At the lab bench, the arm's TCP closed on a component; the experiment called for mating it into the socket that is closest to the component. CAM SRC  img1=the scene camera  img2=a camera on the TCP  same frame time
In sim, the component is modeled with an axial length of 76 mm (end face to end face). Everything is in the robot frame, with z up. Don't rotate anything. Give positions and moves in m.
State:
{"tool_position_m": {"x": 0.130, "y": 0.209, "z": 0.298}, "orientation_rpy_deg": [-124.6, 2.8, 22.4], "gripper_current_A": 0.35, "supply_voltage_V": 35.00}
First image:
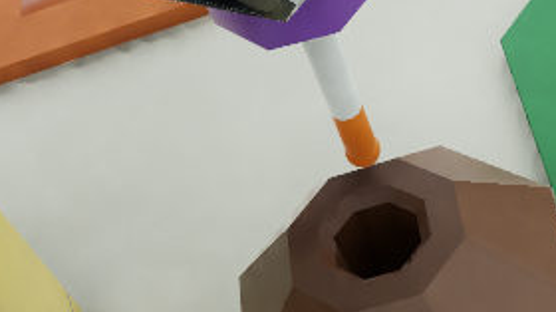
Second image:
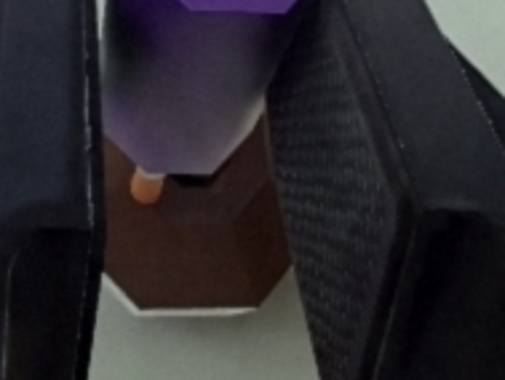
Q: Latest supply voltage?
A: 35.00 V

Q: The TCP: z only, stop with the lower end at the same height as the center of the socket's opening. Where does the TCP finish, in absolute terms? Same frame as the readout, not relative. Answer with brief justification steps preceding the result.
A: Now at {"x": 0.130, "y": 0.209, "z": 0.298}
Move by {"x": 0.000, "y": 0.000, "z": -0.002}
x: 0.130 + 0.000 = 0.130
y: 0.209 + 0.000 = 0.209
z: 0.298 - 0.002 = 0.296
=> {"x": 0.130, "y": 0.209, "z": 0.296}

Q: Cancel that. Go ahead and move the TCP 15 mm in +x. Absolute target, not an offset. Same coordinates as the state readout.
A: {"x": 0.145, "y": 0.209, "z": 0.298}
